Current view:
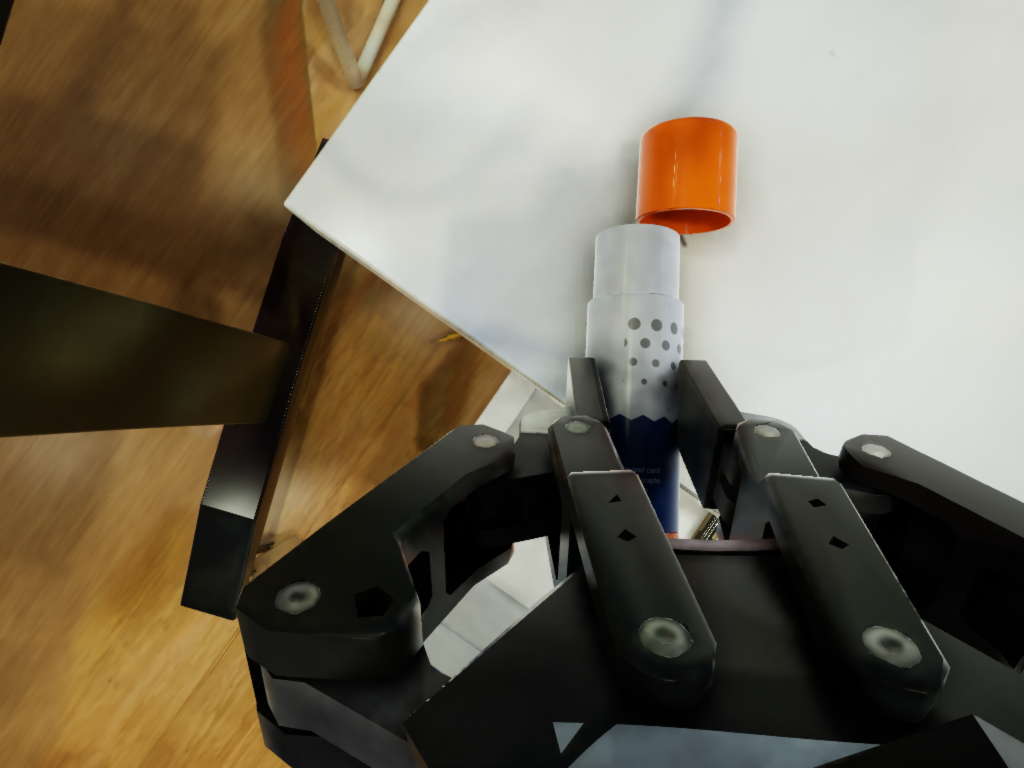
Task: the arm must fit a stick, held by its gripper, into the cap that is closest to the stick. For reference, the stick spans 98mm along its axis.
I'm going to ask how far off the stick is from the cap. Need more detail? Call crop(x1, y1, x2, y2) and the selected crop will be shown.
crop(480, 140, 880, 540)
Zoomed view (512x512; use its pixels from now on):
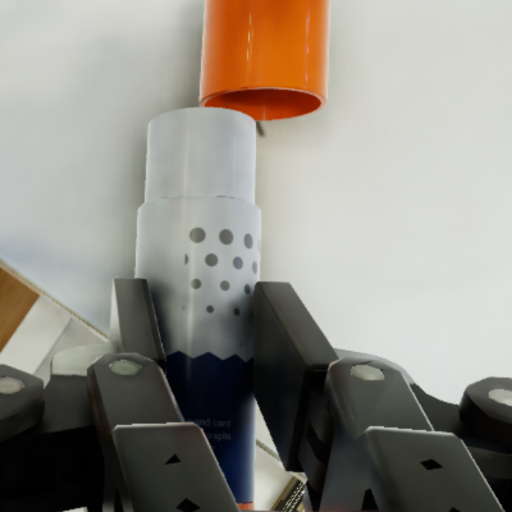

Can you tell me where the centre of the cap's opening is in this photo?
(261, 105)

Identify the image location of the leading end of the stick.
(201, 127)

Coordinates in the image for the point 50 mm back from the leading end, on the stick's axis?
(194, 351)

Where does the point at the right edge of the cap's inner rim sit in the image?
(321, 104)

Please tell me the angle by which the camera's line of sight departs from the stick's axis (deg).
70°

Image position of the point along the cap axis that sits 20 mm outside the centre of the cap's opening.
(257, 196)

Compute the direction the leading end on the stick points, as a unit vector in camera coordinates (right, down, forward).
[0.06, -0.99, 0.13]

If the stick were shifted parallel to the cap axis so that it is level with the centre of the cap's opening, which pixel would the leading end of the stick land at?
(202, 105)

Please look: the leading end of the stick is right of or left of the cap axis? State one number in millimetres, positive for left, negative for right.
12.8

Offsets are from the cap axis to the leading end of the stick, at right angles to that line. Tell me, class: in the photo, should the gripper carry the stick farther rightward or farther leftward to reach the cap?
It should carry it farther rightward.

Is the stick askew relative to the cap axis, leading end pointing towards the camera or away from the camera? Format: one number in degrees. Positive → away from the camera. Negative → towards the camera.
6

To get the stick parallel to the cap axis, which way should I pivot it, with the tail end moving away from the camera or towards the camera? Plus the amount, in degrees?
Away, 6°

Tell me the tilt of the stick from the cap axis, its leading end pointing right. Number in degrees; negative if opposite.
-1
